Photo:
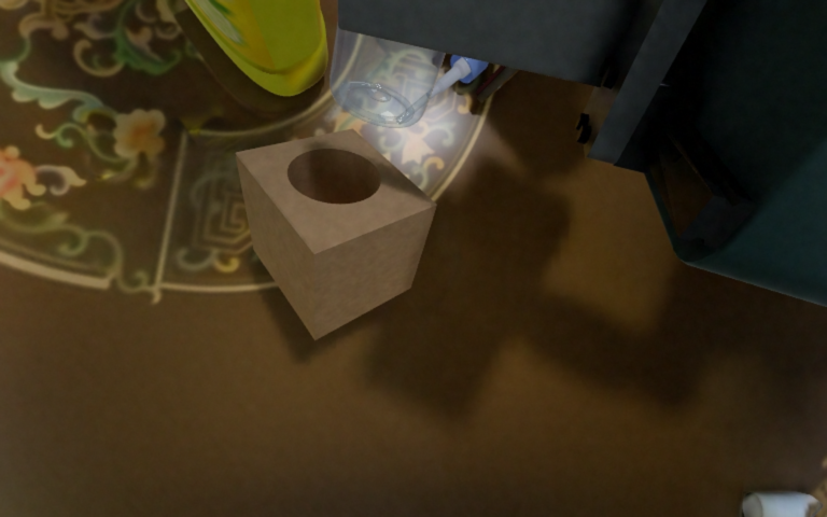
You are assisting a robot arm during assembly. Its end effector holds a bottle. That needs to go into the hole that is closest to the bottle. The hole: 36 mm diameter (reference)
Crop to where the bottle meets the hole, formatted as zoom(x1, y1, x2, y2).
zoom(240, 10, 470, 240)
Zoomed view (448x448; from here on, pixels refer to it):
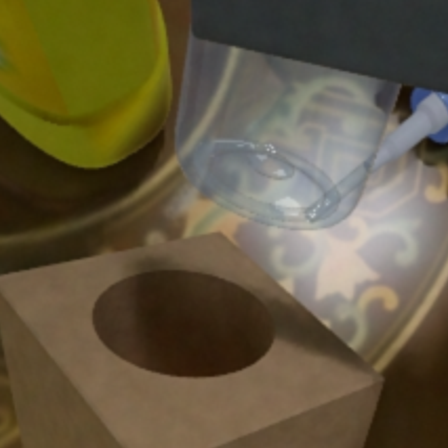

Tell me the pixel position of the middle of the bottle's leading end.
(266, 184)

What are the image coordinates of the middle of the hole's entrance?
(186, 319)

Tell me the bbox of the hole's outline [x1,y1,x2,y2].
[91, 270, 275, 377]

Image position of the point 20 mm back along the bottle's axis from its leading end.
(294, 70)

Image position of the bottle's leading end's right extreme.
(350, 208)

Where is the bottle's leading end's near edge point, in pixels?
(265, 228)

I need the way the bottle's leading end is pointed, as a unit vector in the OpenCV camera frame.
[-0.31, 0.65, 0.70]

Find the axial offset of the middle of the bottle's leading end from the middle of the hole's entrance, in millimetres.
26.2 mm

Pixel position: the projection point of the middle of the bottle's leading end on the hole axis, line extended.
(192, 195)

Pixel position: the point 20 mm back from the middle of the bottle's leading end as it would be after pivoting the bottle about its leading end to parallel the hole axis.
(280, 67)

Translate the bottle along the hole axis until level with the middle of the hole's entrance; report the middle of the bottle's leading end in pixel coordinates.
(251, 303)

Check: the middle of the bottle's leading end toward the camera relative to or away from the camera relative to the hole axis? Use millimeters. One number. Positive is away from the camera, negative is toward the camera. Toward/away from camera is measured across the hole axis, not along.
8.9

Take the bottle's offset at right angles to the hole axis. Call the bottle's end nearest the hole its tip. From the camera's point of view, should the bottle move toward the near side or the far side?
Toward the near side.

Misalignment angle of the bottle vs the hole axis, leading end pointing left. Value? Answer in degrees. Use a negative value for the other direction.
7

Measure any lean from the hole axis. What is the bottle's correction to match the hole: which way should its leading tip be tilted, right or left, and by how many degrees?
Right, 7 degrees

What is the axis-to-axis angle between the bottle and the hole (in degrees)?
7 deg
